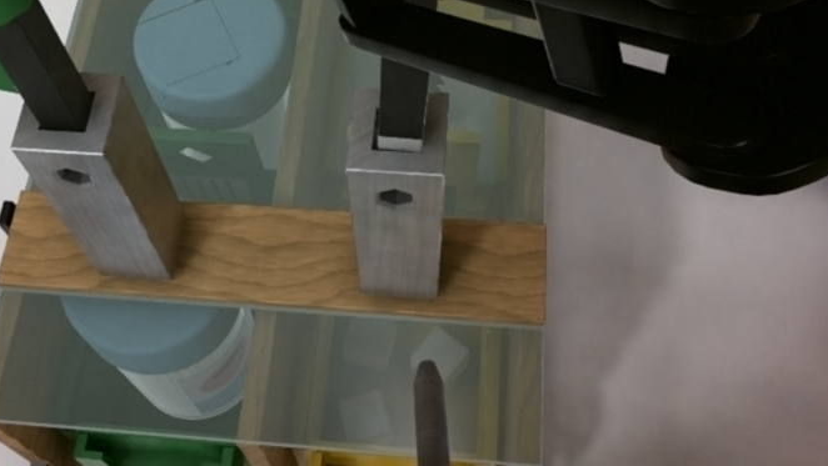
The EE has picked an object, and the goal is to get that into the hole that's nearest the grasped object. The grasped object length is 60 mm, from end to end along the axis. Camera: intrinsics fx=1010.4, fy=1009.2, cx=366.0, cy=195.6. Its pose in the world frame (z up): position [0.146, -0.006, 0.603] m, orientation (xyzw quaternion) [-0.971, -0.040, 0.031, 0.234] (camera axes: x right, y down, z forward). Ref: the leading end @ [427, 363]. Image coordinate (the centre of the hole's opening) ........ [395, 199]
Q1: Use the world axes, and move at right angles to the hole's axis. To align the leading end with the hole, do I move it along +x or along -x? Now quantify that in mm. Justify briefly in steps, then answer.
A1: Move right ≈ -9.0 mm, along [1.00, 0.00, -0.03]
Move farther from the camera ≈ -1.8 mm, along [-0.03, 0.00, -1.00]
x: -9.0 × 1.0 + -1.8 × -0.03 = -8.9 mm
Answer: 8.9 mm -x
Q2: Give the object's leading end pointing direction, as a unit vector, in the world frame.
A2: [-0.11, 0.94, -0.31]
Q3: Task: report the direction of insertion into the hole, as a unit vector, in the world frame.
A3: [0.00, 1.00, 0.00]
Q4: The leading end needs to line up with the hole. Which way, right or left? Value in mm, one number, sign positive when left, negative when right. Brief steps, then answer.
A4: Leading end at [427, 363], hole at [395, 199]
Gap along the axis ≈ 34.8 mm
Pushed straight in, it lands at [437, 206]
Its miss has a component of 42.7 px right
Scale that way ≈ 4.72 px/mm
Offset = 42.7 / 4.72 = 9.0 mm
Answer: +9.0
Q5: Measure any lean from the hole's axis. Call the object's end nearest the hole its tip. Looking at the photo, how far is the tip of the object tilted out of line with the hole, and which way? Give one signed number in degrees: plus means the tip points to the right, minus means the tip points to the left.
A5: -6°
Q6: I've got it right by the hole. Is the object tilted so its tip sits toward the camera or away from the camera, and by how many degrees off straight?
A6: Tip away from the camera, 18°
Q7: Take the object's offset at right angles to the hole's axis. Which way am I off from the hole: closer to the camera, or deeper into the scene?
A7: Deeper into the scene.
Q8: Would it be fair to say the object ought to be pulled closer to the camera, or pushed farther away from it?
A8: pulled
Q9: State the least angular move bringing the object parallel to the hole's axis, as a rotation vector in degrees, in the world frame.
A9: [18, 0, -7]
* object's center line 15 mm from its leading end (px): [431, 429]
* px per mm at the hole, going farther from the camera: 2.1
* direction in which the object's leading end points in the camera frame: [-0.01, -0.70, 0.71]
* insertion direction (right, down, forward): [0.09, -0.89, 0.45]
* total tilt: 19°
